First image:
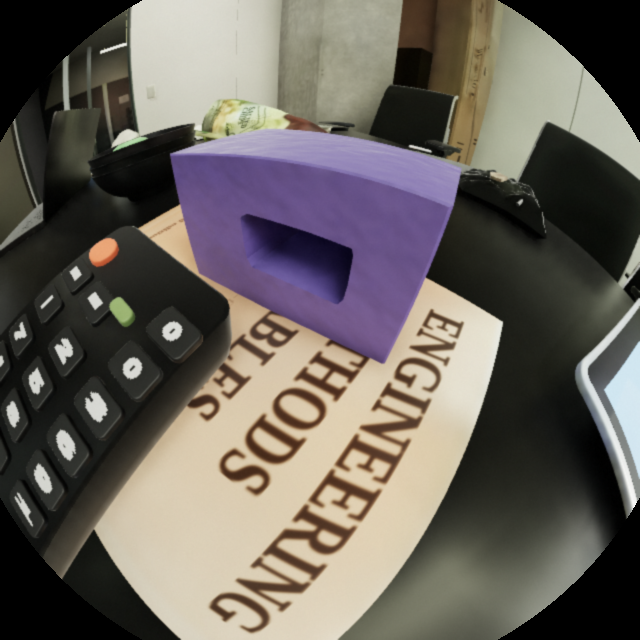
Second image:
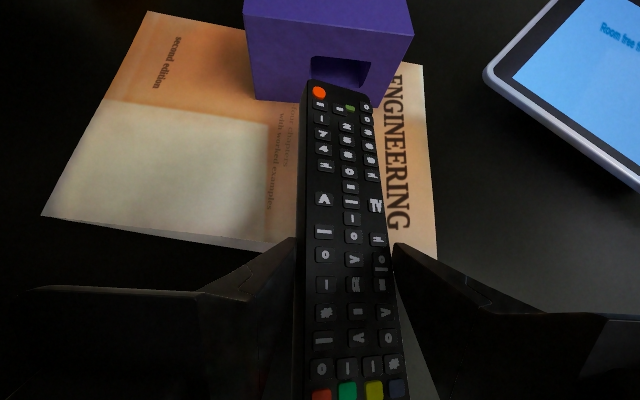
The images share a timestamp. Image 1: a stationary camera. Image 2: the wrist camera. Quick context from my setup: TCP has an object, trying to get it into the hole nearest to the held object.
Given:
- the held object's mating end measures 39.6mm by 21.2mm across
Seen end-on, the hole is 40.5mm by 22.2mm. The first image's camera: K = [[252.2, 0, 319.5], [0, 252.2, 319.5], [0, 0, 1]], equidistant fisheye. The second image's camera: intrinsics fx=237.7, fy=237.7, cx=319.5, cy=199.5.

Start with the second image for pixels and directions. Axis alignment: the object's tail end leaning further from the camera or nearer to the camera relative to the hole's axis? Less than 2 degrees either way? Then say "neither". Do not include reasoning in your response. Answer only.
neither
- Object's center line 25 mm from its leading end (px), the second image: (335, 132)

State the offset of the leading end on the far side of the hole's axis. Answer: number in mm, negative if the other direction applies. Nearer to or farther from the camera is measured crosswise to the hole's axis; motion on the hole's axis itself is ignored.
-12.8

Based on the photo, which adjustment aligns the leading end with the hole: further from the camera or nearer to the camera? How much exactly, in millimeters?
Further, 12.8 mm
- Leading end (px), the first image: (179, 281)
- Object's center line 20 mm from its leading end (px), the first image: (113, 341)
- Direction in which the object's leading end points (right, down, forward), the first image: [0.51, -0.64, 0.57]
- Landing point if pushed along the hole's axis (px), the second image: (331, 56)

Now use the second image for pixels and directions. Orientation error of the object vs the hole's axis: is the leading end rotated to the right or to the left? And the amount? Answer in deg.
Right, 0.6 degrees

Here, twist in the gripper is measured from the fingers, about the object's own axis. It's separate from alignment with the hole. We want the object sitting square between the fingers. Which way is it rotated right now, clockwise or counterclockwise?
Right now it's rotated clockwise, by 20.3°.

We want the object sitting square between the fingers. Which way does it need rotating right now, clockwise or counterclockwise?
It needs rotating counterclockwise, by 20.3°.
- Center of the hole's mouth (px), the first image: (289, 257)
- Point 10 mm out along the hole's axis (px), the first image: (270, 274)
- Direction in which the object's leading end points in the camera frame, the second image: [-0.02, -0.94, 0.35]

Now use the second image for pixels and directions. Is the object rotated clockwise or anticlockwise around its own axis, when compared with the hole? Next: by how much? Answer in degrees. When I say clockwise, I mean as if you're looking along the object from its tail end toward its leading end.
Clockwise, 13.4 degrees
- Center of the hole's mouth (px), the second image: (338, 73)
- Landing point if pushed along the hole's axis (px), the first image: (270, 219)
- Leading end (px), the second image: (333, 97)

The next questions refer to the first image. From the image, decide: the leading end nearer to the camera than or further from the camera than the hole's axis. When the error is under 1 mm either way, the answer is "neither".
Nearer

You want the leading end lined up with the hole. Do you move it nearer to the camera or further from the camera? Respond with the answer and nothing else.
Further
